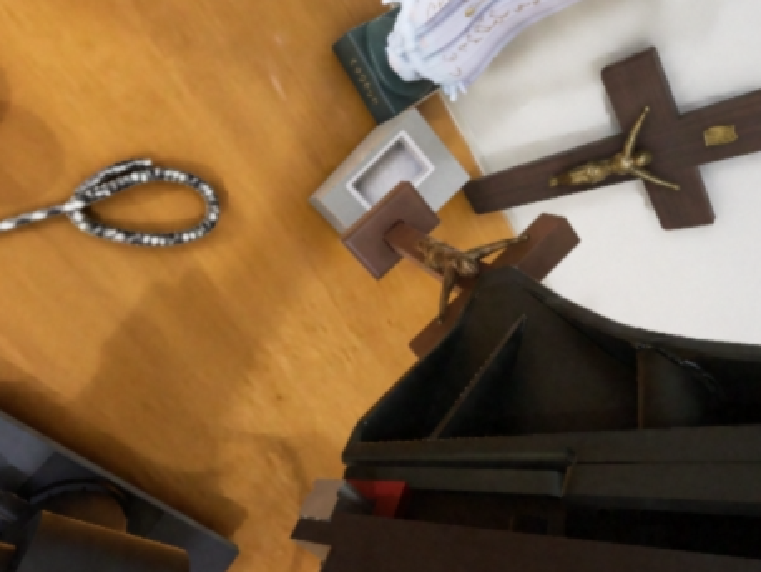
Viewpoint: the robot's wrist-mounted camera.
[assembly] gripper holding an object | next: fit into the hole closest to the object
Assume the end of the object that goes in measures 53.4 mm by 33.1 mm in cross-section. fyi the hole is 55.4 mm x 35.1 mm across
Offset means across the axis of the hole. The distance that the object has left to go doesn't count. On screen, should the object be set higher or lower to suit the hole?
higher

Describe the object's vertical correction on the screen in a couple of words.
Move it up

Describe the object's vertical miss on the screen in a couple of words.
Too far down

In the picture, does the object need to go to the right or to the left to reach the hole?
It needs to go to the right.

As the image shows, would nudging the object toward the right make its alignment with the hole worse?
No

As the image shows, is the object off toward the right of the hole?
No

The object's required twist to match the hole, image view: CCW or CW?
CCW

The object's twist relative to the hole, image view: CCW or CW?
CW
